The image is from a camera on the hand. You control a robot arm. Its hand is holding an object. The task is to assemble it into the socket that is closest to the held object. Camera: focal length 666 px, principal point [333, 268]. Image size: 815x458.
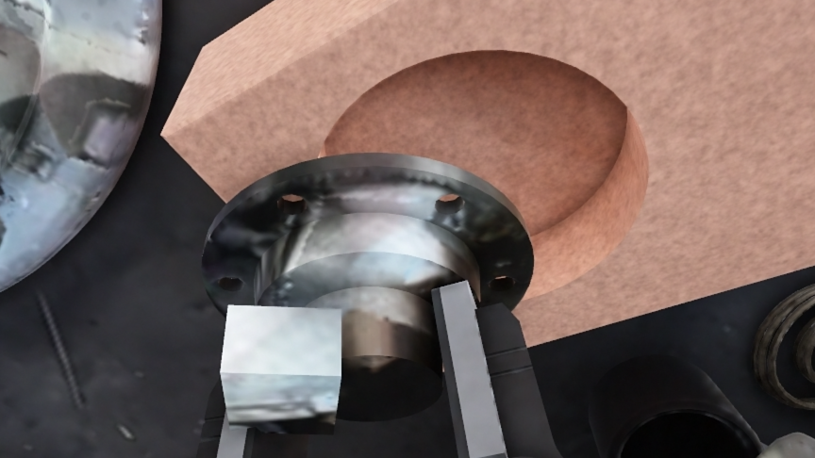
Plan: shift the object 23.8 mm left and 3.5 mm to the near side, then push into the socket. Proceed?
Not yet. That move goes the wrong way. Swing the object's back end 5° left and 8° to the near side, pivoting on its leading end. Shift the object 23.8 mm right and 3.5 mm to the near side. Then slide it straight in.

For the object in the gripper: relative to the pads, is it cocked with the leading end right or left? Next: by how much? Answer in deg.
right, 4°
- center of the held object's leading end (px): [365, 268]
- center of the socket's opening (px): [473, 200]
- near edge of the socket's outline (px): [486, 49]
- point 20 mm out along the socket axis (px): [478, 262]
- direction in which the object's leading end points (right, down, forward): [0.00, -0.80, 0.60]
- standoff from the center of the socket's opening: 18.7 mm
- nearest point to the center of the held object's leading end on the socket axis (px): [478, 257]
